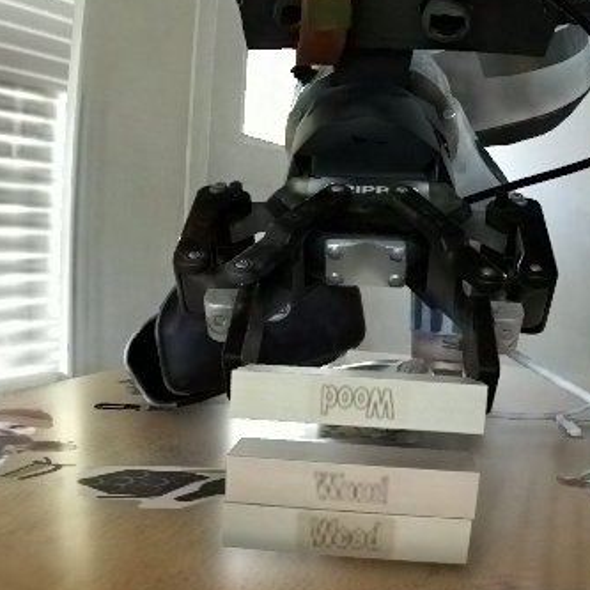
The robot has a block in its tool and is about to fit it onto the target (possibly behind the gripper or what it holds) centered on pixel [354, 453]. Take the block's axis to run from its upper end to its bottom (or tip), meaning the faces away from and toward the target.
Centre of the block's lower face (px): (357, 420)
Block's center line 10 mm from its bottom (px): (359, 387)
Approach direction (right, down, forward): [-0.04, 0.97, 0.23]
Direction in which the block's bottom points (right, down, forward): [-0.05, 0.98, 0.17]
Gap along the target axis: 10.0 mm
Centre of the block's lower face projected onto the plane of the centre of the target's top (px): (355, 451)
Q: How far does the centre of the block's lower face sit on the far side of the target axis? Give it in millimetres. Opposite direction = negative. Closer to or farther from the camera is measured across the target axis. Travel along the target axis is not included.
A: 2.3
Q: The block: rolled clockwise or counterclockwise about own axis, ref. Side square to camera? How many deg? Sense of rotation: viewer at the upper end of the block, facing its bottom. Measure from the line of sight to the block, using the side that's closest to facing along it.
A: 1° clockwise
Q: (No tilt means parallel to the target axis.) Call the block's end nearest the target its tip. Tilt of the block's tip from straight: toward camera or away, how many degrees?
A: Toward, 4°
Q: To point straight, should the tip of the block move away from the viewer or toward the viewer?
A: away
